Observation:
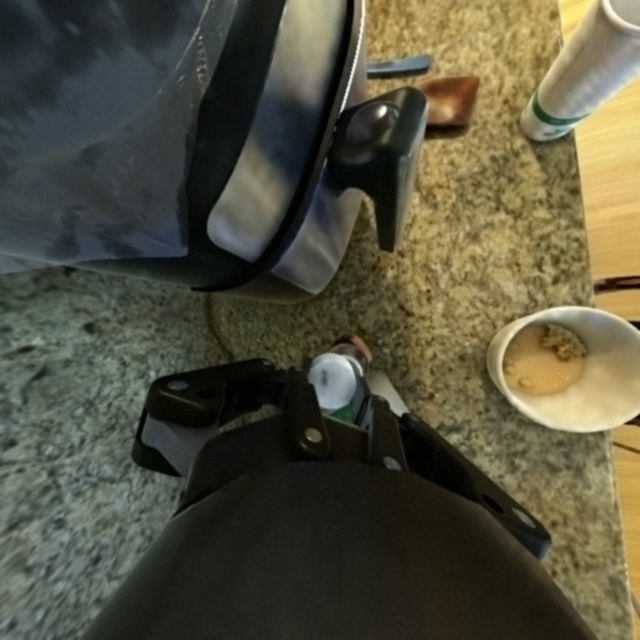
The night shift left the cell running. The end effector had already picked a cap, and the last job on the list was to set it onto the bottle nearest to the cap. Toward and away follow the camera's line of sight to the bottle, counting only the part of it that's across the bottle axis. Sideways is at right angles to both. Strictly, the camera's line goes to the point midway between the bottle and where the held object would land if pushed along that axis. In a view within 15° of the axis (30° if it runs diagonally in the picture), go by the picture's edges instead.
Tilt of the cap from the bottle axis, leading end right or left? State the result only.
left
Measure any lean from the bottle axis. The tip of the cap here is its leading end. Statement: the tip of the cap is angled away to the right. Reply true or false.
false
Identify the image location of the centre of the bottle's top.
[341, 377]
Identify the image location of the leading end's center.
[329, 376]
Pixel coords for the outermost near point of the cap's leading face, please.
[340, 355]
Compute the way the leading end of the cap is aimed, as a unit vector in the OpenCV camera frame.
[0.02, -0.06, 1.00]
